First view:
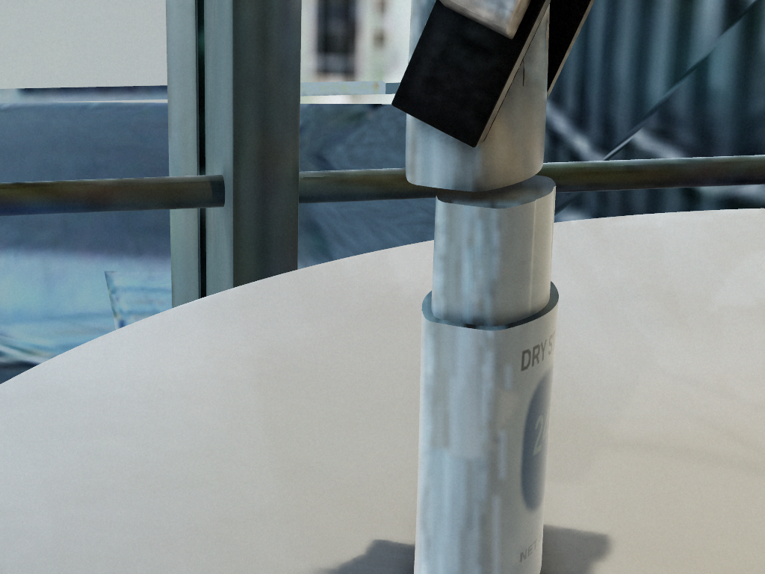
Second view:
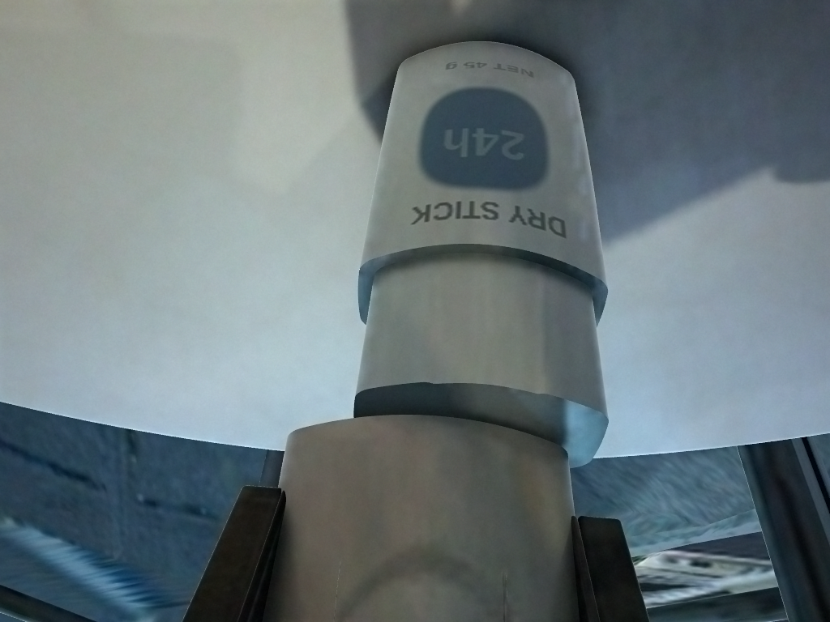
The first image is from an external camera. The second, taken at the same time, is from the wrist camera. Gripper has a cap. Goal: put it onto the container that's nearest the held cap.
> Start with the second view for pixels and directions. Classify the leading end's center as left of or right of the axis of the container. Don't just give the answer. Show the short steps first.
Leading end at (425, 465), container at (476, 431)
Gap along the axis ≈ 2.3 mm
Pushed straight on, it lands at (426, 453)
Its miss has a component of 49.2 px left
Scale that way ≈ 6.17 px/mm
Offset = 49.2 / 6.17 = 8.0 mm
Final answer: left
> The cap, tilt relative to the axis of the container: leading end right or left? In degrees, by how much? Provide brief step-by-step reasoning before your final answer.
Leading end at (425, 465)
20 mm back along its center line: (418, 587)
If it were straight, that would be at (416, 587)
The difference has a component of 2.8 px right
At about 6.89 px/mm, that's 2.8 / 6.89 = 0.4 mm
Its tail end leans asin(0.4 / 20) = 1° that way, so its leading end points left
Final answer: left, 1°
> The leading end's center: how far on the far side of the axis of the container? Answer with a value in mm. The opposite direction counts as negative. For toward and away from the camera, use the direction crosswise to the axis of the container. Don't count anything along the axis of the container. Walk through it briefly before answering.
The second view: leading end at (425, 465), container at (476, 431)
The first view: leading end at (475, 167), container at (497, 187)
Let g be the gap along the axis, d the offset away from the second view's camera, and s the offset to the right in the second view
s ≈ -8.0 mm
In the second view it looks 5.8 mm out along the axis: 0.84 g + 0.54 d + 0.02 s = 5.8
In the first view it looks -5.3 mm across the axis (right is positive): -0.97 d - 0.24 s = -5.3
Solving: g = 2.3 mm, d = 7.4 mm
Final answer: +7.4
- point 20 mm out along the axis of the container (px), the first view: (501, 100)
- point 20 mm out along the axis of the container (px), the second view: (474, 555)
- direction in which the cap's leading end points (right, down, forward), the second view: [0.06, -0.74, 0.67]
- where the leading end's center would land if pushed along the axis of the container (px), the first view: (475, 176)
